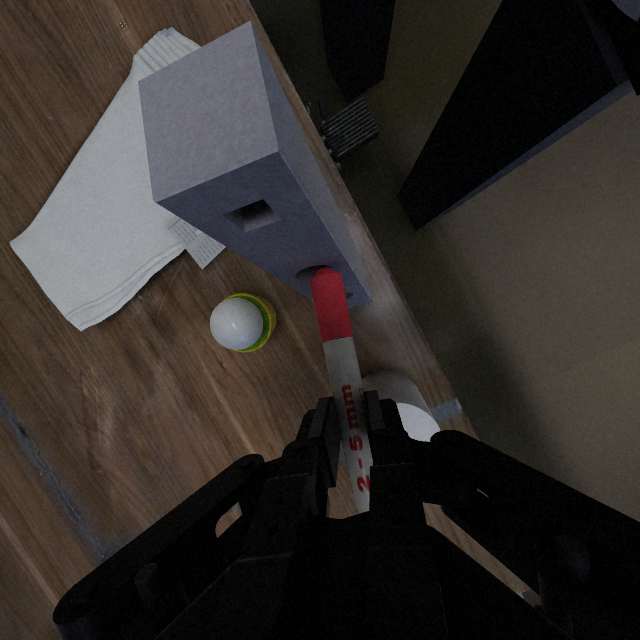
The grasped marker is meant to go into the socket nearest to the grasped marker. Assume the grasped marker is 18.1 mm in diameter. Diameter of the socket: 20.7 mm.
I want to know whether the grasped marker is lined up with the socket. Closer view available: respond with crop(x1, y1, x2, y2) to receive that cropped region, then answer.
crop(270, 200, 450, 380)
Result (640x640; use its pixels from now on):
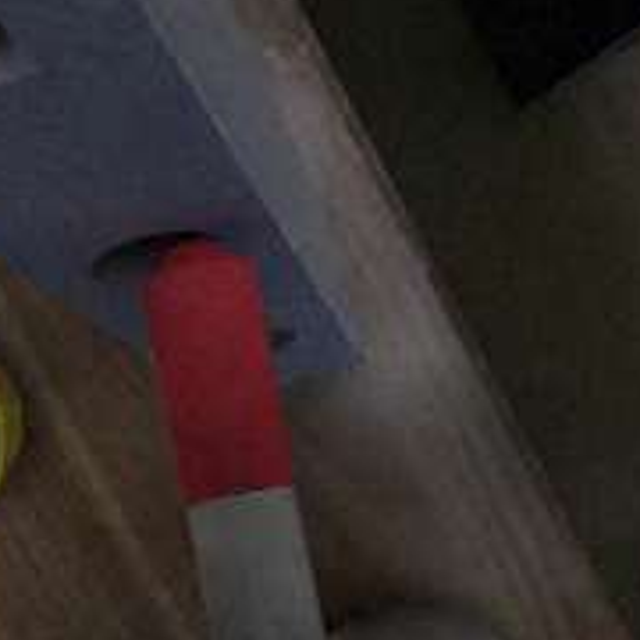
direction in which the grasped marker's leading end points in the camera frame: [-0.18, -0.96, 0.20]
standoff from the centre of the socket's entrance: 1.5 mm
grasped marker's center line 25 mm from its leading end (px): (223, 410)

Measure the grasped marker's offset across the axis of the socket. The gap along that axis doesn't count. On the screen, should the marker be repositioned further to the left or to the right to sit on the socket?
It should be repositioned further to the left.

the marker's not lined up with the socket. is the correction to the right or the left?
to the left

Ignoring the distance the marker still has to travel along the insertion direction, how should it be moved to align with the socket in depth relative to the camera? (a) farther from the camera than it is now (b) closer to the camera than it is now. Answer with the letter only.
a
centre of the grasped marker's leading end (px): (191, 251)
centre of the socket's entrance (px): (154, 259)
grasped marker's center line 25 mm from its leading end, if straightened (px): (228, 409)
